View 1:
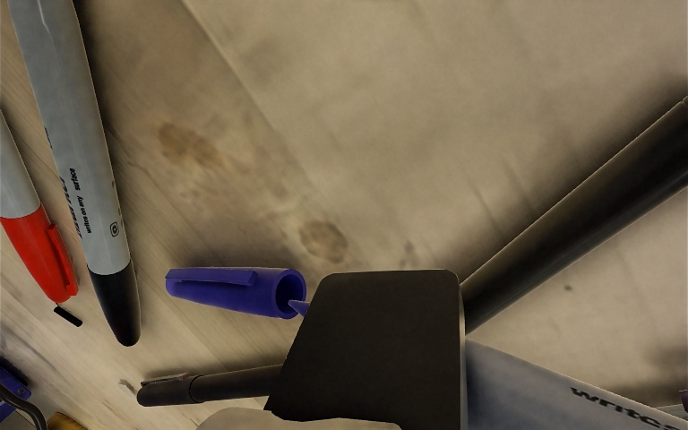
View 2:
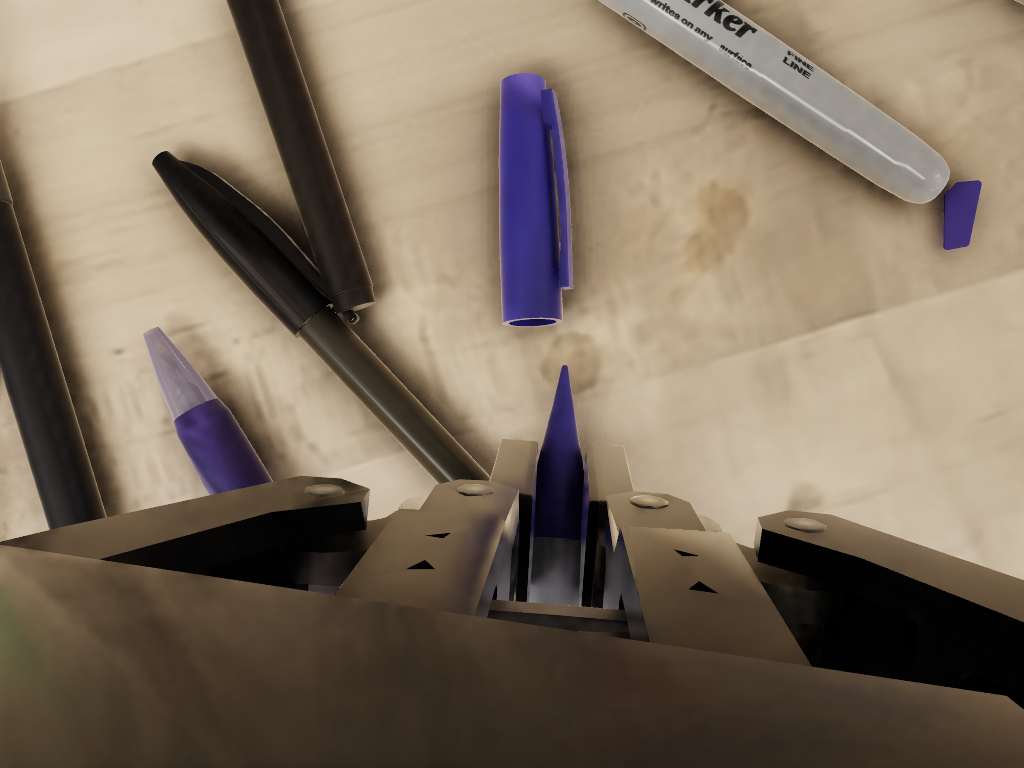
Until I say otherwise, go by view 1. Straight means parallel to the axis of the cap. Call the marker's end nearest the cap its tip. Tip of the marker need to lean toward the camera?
Yes
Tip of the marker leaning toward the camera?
No
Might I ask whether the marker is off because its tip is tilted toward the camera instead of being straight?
No
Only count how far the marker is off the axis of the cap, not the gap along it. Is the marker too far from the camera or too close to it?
Too close to the camera, by 9.4 mm.
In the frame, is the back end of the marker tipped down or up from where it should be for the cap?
down
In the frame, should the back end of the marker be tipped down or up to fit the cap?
up
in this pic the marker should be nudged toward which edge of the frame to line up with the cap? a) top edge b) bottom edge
a
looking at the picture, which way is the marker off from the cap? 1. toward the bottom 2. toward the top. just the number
1
